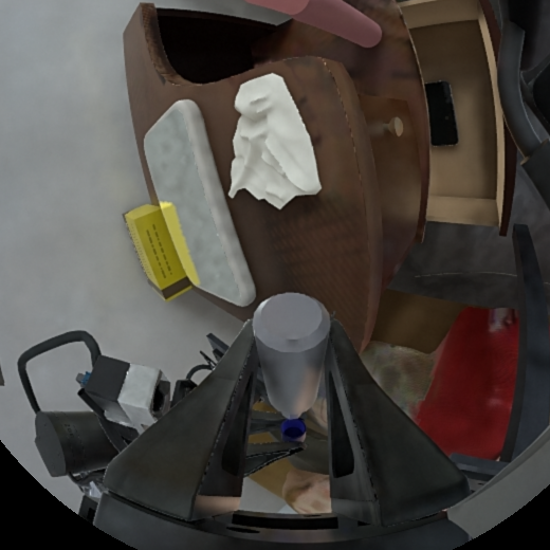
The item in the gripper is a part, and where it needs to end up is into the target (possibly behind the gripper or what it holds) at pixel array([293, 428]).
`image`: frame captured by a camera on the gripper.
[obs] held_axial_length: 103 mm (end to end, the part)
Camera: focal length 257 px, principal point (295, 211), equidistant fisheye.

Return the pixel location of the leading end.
(291, 410)
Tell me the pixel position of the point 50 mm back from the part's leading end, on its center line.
(291, 380)
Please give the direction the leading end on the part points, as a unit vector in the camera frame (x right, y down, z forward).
[0.00, 0.88, 0.47]
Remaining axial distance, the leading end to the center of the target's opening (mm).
Hard to tell from this far: about 16 to 37 mm. A closer look would help.
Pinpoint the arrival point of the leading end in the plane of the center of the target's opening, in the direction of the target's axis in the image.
(291, 422)
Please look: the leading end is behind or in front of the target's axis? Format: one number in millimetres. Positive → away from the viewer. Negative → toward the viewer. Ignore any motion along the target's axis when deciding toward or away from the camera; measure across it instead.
4
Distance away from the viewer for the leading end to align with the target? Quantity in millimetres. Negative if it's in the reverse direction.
-4
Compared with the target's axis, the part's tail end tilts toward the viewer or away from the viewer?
toward
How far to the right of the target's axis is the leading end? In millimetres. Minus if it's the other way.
-1
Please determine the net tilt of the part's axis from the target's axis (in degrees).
5°
